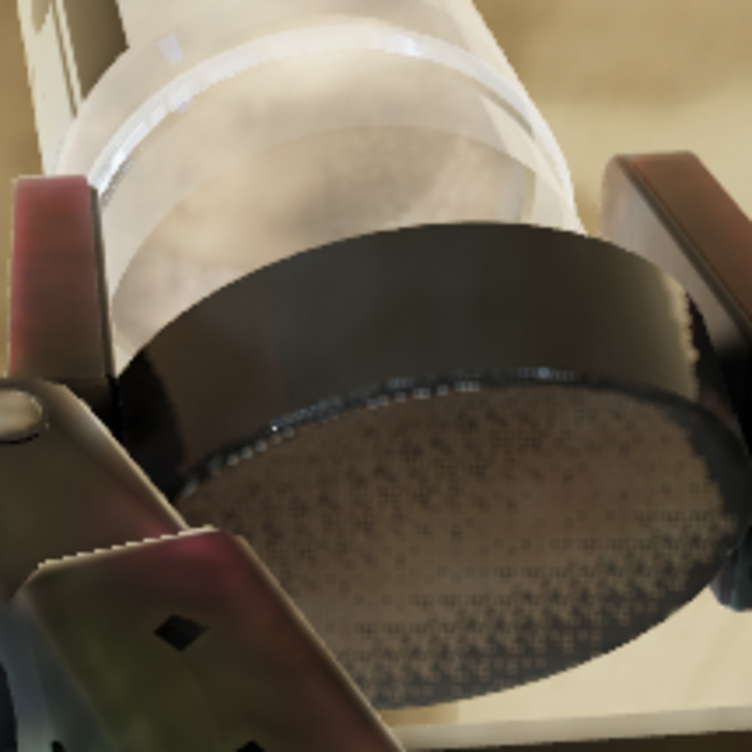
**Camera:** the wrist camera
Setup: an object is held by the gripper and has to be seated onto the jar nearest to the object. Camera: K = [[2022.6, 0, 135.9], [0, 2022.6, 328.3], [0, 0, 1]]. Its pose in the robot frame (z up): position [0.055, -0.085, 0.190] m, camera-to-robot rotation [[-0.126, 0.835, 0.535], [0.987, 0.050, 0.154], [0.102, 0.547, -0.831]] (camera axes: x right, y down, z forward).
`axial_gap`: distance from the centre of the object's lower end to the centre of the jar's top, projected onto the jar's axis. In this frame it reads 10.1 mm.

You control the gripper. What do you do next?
Swing the object's tail end 6° right and 19° to the near side, pivoting on its leading end. Shift the object 1.7 mm left. Then guide it straight on.

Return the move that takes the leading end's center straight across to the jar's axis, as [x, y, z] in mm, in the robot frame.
[1.2, -1.3, 0.0]

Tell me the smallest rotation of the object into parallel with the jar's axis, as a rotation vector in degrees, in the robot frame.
[3, -19, 0]

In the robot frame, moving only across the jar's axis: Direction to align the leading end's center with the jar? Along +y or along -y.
-y

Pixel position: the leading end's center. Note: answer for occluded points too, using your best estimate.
(400, 418)

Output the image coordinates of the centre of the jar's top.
(353, 353)

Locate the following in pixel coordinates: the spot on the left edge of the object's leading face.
(107, 491)

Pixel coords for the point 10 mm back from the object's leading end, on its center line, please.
(427, 537)

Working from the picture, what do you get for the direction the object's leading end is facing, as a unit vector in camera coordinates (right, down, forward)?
[-0.10, -0.79, 0.60]

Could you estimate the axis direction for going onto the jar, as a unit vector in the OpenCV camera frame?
[-0.10, -0.55, 0.83]

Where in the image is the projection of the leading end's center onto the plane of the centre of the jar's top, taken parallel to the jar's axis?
(372, 340)

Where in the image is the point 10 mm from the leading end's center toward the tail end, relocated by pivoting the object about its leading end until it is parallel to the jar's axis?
(431, 504)
